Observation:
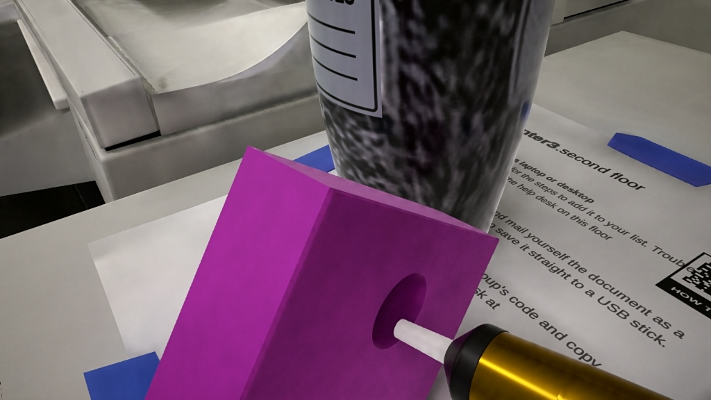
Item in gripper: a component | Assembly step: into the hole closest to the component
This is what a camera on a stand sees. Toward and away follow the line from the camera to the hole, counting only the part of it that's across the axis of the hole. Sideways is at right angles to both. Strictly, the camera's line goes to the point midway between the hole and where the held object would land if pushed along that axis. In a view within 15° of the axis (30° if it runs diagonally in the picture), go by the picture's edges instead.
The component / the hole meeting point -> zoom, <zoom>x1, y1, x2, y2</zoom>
<zoom>290, 160, 530, 400</zoom>
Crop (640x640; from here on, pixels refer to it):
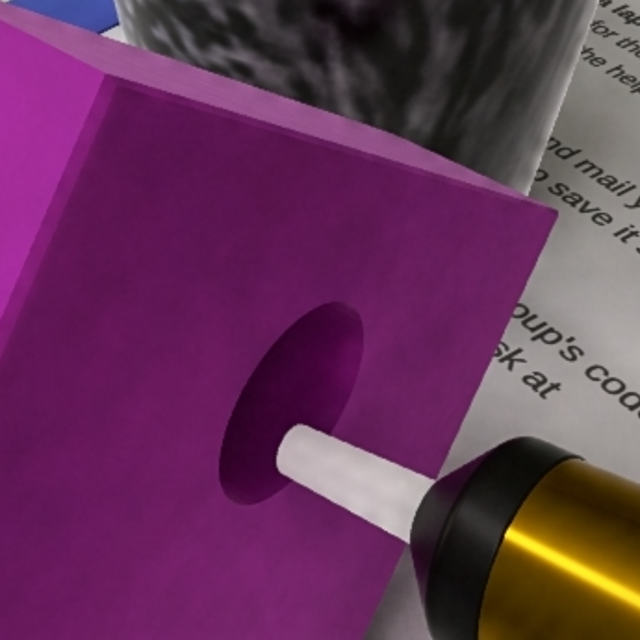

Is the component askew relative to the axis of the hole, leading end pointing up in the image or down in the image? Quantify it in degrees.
down, 6°

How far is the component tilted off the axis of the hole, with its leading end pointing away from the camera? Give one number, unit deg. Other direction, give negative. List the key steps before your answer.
If it were straight, the component would be seen about 66° from end-on
It's seen about 59° from end-on
Its tail end leans 66 - 59 = 7° toward the camera, so its leading end points away from the camera
So: 7

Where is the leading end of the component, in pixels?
x=293, y=449

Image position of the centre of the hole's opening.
x=294, y=404

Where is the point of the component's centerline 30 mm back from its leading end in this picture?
x=598, y=597

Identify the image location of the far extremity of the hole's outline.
x=332, y=429

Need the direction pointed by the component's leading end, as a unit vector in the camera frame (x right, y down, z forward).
[-0.73, -0.23, 0.64]

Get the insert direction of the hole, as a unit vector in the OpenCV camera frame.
[-0.73, -0.37, 0.57]

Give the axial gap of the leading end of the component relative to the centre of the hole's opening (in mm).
3.1 mm

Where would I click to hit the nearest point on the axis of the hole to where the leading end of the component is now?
x=320, y=420

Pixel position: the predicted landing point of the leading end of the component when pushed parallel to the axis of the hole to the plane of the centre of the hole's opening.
x=267, y=432
